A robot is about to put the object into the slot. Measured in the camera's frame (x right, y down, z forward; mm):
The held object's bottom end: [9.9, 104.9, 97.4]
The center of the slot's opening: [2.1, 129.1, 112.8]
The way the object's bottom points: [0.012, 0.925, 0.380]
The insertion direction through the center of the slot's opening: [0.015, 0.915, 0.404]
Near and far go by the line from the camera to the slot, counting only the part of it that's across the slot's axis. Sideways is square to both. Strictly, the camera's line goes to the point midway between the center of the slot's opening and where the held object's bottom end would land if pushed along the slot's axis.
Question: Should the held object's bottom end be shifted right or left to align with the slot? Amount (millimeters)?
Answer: Left, 8.5 mm
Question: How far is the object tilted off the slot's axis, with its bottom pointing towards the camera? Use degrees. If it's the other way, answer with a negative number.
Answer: 1.4
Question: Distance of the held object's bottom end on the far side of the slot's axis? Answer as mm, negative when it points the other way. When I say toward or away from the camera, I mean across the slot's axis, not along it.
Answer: -3.6
